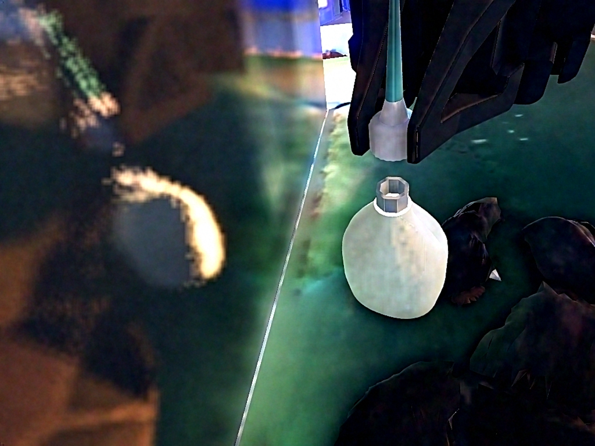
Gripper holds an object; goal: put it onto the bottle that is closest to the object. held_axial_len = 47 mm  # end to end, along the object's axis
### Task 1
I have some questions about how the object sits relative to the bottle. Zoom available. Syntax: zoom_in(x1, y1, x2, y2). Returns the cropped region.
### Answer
zoom_in(240, 0, 500, 260)
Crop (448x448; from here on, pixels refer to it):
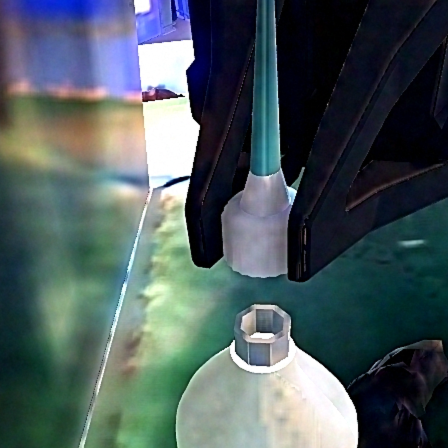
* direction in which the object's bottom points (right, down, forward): [0.20, 0.63, 0.75]
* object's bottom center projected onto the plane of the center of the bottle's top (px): [265, 314]
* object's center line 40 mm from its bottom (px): [265, 38]
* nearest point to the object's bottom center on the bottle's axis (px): [261, 260]
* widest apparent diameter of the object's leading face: 85 px
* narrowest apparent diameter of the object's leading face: 53 px
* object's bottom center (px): [265, 251]
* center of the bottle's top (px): [262, 323]
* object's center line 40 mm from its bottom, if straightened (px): [263, 38]
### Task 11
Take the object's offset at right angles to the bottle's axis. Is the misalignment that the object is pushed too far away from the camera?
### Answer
Yes
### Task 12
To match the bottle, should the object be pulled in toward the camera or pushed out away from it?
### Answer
Pulled in
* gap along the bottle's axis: 17.4 mm
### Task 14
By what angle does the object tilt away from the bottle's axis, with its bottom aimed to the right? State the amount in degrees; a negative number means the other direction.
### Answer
-0.4
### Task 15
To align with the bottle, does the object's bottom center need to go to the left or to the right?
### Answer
left
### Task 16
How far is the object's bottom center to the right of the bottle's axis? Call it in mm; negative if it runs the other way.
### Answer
+0.7
